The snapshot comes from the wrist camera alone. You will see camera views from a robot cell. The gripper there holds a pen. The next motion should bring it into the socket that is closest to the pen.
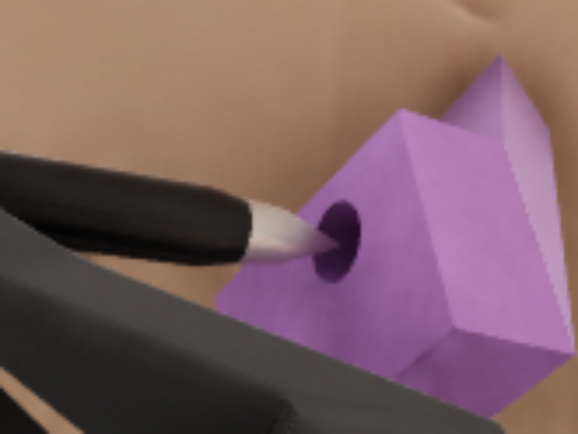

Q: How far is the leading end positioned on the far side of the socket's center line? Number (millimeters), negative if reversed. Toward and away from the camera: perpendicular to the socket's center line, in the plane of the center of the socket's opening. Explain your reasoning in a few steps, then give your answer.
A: Leading end at [341, 245], socket at [336, 241]
Gap along the axis ≈ 1.6 mm
Pushed straight in, it lands at [351, 248]
Its miss has a component of 16.4 px closer to the camera
Scale that way ≈ 4.31 px/mm
Offset = 16.4 / 4.31 = 3.8 mm
Answer: -3.8
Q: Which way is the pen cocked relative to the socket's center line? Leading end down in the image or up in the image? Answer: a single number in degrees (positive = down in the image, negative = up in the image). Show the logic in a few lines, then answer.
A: Leading end at [341, 245]
30 mm back along its center line: [123, 214]
If it were straight, that would be at [133, 193]
The difference has a component of 22.4 px down in the image
At about 8.86 px/mm, that's 22.4 / 8.86 = 2.5 mm
Its tail end leans asin(2.5 / 30) = 5° that way, so its leading end points up in the image
Answer: -5
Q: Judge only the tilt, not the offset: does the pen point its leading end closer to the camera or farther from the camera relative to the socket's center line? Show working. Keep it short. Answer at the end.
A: If it were straight, the pen would be seen about 56° from end-on
It's seen about 60° from end-on
Its tail end leans 60 - 56 = 4° farther from the camera, so its leading end points closer to the camera
Answer: closer
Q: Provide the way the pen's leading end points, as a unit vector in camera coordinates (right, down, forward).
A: [0.87, 0.25, 0.44]
